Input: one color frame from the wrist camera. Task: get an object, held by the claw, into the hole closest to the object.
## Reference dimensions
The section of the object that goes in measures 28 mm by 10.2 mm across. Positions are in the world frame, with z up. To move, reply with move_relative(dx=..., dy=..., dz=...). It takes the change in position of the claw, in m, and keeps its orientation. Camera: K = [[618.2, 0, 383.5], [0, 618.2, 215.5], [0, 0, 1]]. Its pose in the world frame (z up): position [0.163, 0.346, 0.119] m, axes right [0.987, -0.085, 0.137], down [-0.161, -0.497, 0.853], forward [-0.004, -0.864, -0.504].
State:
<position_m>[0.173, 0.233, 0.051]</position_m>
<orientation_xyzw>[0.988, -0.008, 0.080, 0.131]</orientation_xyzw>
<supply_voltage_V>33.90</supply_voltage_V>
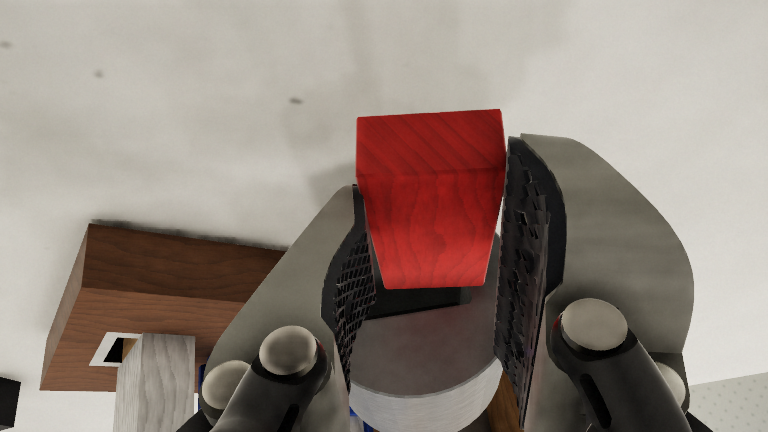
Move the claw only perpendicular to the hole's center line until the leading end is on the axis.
move_relative(dx=-0.007, dy=0.000, dz=0.001)
